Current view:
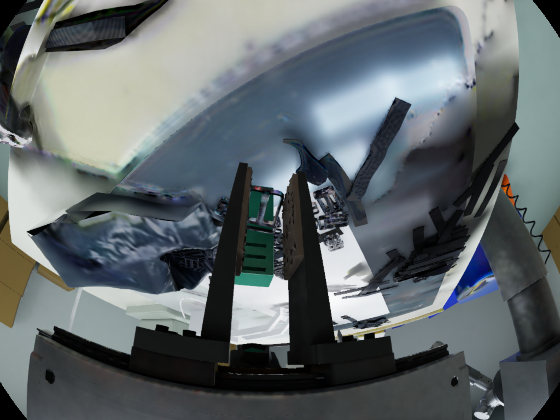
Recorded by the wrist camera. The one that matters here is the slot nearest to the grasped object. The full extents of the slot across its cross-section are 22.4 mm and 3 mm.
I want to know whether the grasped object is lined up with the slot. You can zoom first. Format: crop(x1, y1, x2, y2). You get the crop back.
crop(180, 180, 290, 290)
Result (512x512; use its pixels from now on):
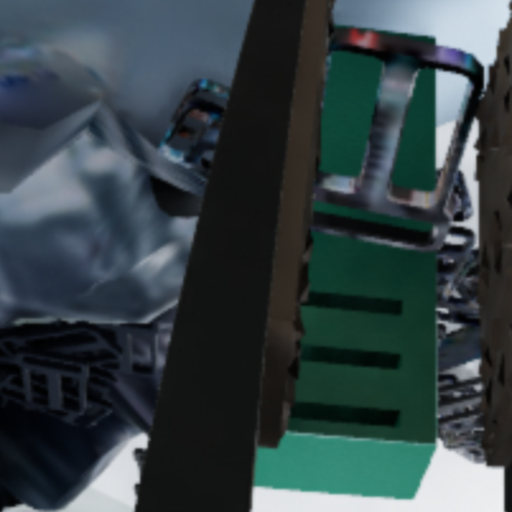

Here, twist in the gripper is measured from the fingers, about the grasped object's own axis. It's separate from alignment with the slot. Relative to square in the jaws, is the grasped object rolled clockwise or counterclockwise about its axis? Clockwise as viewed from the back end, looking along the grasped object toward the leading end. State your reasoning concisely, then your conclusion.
Across its leading end, its midline runs from (286, 220) to (439, 248)
Square in the fingers, that would run from (285, 225) to (439, 243)
So it's rolled about 5° clockwise
Answer: clockwise

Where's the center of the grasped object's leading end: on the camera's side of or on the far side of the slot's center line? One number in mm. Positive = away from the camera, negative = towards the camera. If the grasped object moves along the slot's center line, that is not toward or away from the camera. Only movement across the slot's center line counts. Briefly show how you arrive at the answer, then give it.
Leading end at (362, 234), slot at (332, 355)
Gap along the axis ≈ 33.9 mm
Pushed straight in, it lands at (338, 354)
Its miss has a component of 1.8 px away from the camera
Scale that way ≈ 5.38 px/mm
Offset = 1.8 / 5.38 = 0.3 mm
Answer: 0.3

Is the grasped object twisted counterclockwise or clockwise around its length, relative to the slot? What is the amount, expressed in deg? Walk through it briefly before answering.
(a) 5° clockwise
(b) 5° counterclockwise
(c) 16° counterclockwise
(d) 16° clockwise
Across its leading end, its midline runs from (286, 220) to (439, 248)
Matched to the slot, that would run from (285, 226) to (439, 242)
So it's rolled about 5° clockwise
Answer: a

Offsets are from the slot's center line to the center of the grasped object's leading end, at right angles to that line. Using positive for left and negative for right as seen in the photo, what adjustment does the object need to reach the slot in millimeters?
+0.8 mm

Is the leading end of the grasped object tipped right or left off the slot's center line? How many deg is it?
0°

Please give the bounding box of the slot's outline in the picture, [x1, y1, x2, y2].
[262, 340, 401, 369]

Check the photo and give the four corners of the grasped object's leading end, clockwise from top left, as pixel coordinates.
(287, 213), (440, 241), (438, 255), (284, 227)

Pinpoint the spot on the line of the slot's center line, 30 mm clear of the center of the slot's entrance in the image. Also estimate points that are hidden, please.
(353, 251)

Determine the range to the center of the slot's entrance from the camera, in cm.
17.1 cm

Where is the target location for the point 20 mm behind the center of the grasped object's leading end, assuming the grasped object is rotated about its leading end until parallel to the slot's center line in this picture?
(383, 139)

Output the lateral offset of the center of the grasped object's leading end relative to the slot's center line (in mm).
0.9
